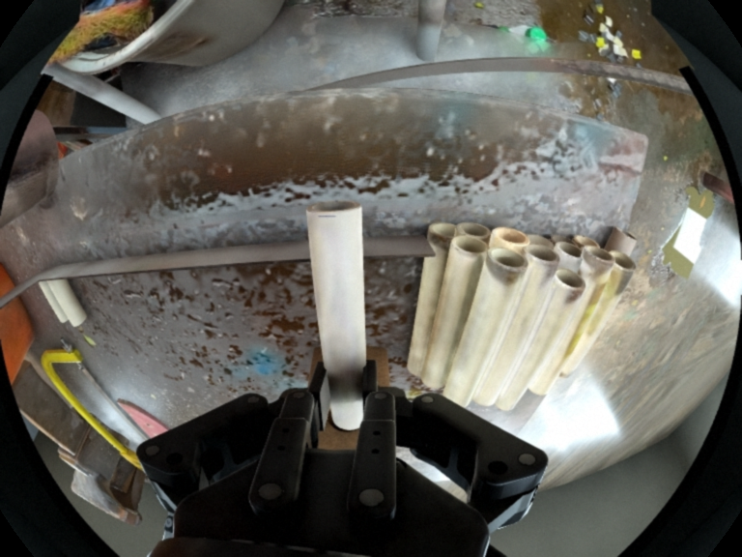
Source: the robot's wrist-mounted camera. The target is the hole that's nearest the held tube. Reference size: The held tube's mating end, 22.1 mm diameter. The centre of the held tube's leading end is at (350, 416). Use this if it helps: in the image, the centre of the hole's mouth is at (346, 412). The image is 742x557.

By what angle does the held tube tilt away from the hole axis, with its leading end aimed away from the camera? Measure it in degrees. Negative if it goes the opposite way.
-20.8
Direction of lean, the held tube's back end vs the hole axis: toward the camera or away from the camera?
Away
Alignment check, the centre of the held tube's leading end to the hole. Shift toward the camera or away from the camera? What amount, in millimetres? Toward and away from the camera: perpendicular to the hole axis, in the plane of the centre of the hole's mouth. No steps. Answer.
5.4 mm away
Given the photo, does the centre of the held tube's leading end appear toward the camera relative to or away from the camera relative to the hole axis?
Toward
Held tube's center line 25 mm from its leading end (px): (347, 389)
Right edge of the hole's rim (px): (367, 410)
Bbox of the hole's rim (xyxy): [326, 393, 367, 431]
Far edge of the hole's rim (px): (345, 393)
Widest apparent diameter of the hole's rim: 42 px
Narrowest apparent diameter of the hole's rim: 38 px
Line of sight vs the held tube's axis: 38.3°
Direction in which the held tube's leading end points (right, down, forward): [0.02, 0.90, 0.43]
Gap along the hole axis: 7.8 mm
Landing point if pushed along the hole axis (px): (350, 419)
